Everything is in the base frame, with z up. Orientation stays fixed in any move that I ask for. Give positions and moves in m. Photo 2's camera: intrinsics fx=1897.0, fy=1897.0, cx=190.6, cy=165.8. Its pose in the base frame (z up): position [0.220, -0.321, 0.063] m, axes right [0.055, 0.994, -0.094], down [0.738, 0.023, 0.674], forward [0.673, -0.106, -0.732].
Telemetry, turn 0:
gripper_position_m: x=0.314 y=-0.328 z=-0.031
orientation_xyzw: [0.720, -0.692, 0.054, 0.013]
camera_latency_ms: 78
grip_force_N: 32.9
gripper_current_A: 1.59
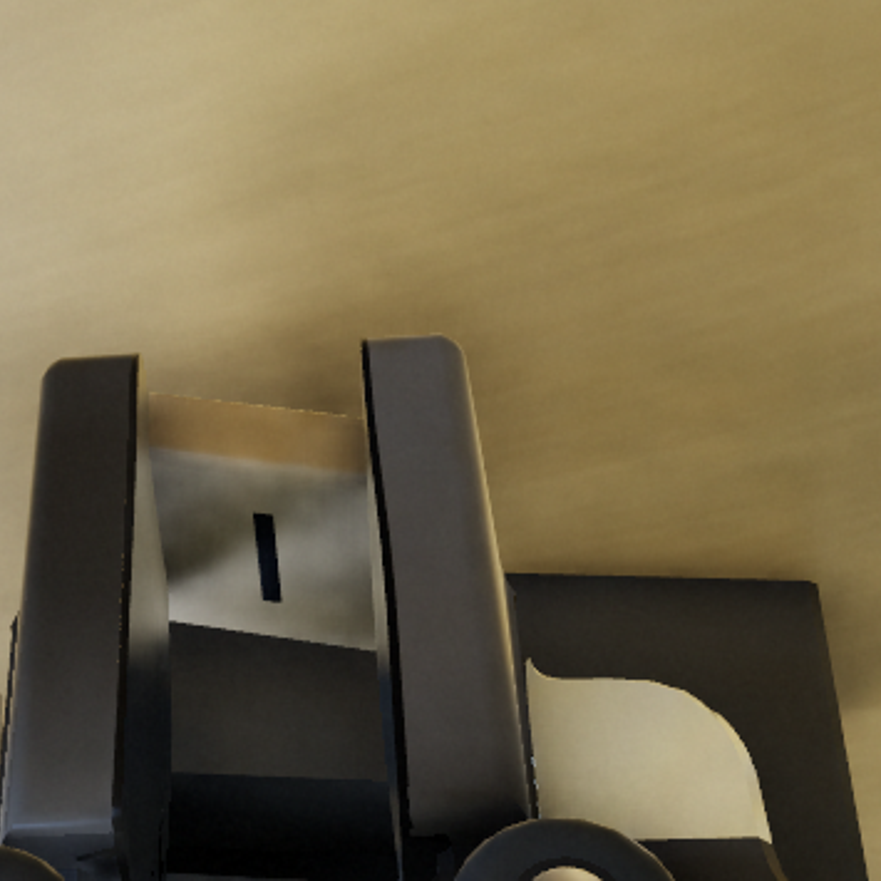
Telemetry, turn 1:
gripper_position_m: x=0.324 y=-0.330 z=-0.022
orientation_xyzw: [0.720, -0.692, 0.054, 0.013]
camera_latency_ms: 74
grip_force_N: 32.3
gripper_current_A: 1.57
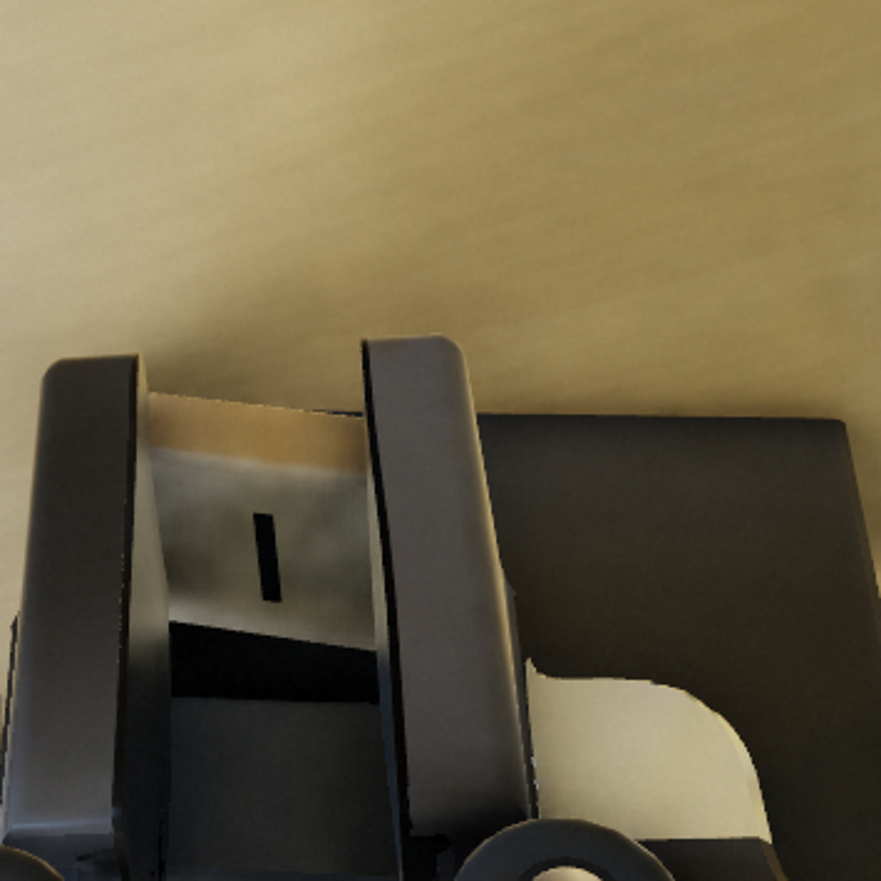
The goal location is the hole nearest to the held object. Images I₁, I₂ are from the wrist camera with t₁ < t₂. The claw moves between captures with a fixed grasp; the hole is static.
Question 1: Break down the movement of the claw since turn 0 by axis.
x=0.010 y=-0.002 z=0.009
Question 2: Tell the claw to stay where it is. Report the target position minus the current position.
x=0.000 y=0.000 z=0.000
